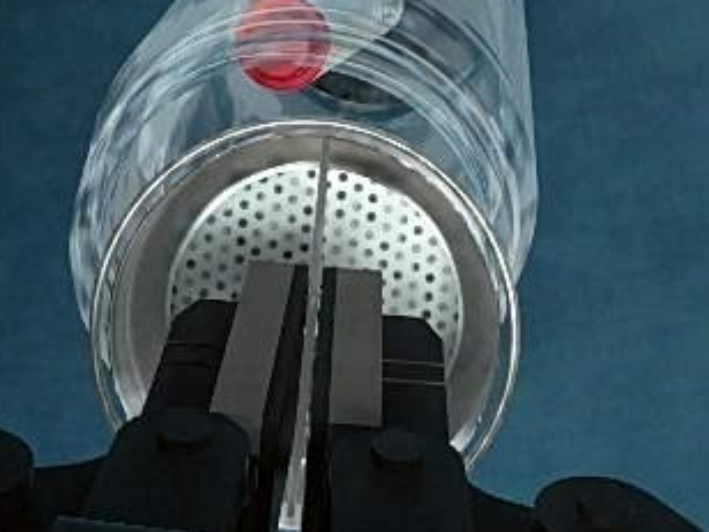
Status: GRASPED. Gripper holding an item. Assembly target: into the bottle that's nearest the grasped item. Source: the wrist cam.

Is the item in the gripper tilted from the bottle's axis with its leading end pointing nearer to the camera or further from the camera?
Further

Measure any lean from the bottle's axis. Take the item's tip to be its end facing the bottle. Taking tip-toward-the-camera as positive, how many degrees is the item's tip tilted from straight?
-12 degrees

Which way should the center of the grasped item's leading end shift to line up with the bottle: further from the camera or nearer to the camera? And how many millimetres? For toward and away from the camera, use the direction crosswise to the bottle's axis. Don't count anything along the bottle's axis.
0 mm

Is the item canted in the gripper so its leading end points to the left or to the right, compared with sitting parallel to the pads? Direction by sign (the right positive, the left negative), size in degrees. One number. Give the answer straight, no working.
+4
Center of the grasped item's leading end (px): (314, 312)
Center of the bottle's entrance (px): (290, 260)
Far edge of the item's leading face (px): (263, 482)
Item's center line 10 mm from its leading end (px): (306, 327)
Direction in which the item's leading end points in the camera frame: [0.01, 0.03, 1.00]
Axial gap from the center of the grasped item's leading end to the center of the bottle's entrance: 14 mm
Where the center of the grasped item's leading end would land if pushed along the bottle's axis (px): (324, 272)
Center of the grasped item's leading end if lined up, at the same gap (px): (277, 299)
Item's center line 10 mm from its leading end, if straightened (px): (306, 345)
